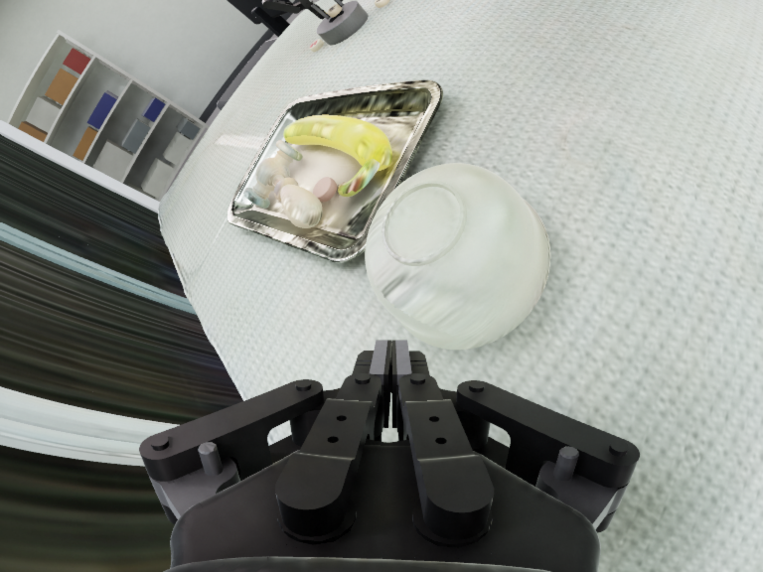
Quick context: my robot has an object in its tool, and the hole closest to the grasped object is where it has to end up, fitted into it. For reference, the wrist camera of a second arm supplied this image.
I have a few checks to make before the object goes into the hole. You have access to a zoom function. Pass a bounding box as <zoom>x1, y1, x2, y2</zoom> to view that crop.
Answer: <zoom>300, 0, 400, 100</zoom>
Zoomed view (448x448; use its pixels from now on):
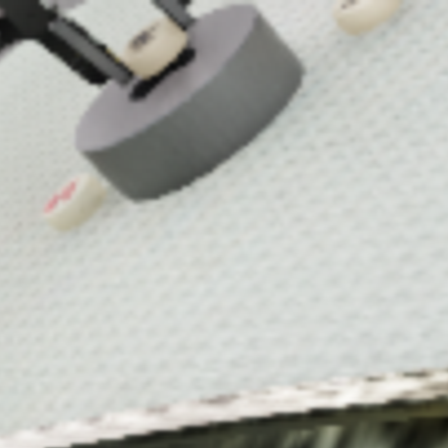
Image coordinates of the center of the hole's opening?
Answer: [162, 74]
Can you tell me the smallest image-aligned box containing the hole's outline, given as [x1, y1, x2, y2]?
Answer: [129, 47, 196, 101]
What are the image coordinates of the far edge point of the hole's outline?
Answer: [155, 65]
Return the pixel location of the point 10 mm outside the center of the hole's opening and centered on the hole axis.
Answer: [145, 55]
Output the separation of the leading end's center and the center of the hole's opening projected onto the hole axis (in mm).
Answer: 4.1
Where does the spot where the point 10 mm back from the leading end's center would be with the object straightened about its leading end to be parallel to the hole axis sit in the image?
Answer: [146, 37]
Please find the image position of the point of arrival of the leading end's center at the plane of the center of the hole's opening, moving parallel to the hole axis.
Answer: [170, 63]
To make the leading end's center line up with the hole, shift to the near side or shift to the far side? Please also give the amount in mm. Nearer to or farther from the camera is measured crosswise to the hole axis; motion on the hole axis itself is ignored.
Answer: Unclear from this view: somewhere between 19.0 mm to the near side and 6.0 mm to the far side. I'd look again from closer, or from another side.
